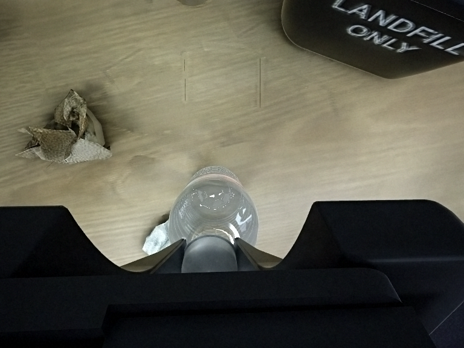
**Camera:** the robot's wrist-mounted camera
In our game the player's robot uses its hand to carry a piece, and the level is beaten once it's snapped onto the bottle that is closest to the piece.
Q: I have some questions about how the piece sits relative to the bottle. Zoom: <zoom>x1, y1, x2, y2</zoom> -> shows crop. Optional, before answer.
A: <zoom>180, 200, 280, 300</zoom>
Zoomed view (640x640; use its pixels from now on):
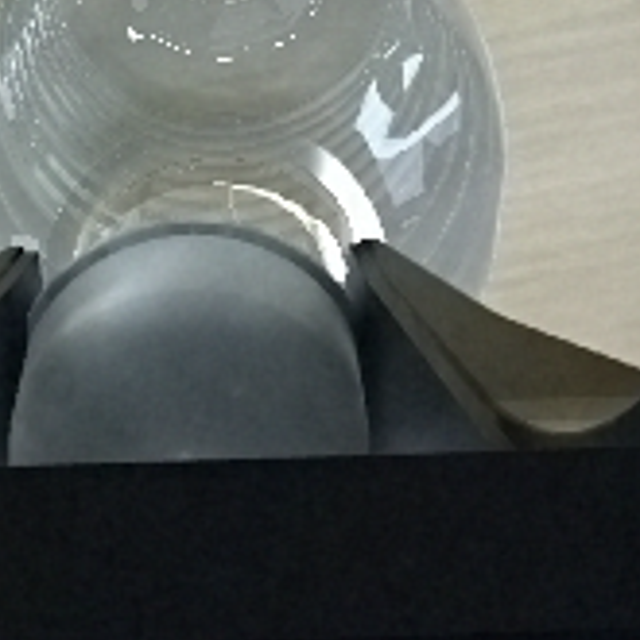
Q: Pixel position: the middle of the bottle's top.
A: [216, 334]
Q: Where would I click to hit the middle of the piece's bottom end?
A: [193, 387]
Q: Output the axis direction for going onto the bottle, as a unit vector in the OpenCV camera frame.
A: [-0.06, -0.11, 0.99]
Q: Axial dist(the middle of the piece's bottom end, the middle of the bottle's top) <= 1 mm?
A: No
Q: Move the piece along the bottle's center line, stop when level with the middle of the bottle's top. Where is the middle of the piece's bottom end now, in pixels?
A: [194, 363]
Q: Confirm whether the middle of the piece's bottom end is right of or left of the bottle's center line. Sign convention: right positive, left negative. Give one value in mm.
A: -1.7
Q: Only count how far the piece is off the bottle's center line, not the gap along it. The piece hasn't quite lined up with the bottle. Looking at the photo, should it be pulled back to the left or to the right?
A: It should be pulled back to the right.
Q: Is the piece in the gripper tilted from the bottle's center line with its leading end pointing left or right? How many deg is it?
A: 0°
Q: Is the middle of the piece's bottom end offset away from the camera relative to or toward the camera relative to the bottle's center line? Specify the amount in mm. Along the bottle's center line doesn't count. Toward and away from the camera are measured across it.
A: 2.5 mm away
